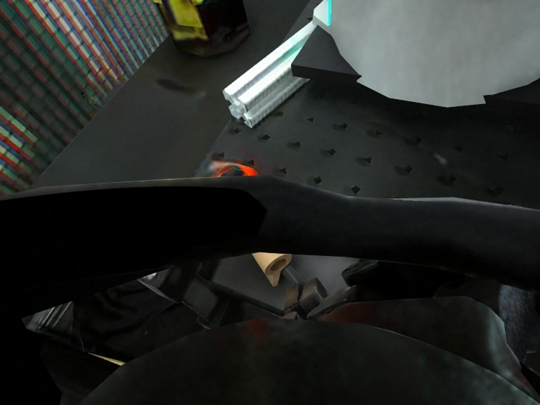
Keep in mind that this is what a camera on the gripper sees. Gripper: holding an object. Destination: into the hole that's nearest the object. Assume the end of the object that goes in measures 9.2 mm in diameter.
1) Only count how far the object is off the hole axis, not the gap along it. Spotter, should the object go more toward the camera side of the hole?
No
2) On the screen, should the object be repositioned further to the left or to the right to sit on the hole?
It should be repositioned further to the left.
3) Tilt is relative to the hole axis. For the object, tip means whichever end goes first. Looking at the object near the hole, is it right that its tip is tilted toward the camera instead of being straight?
Yes
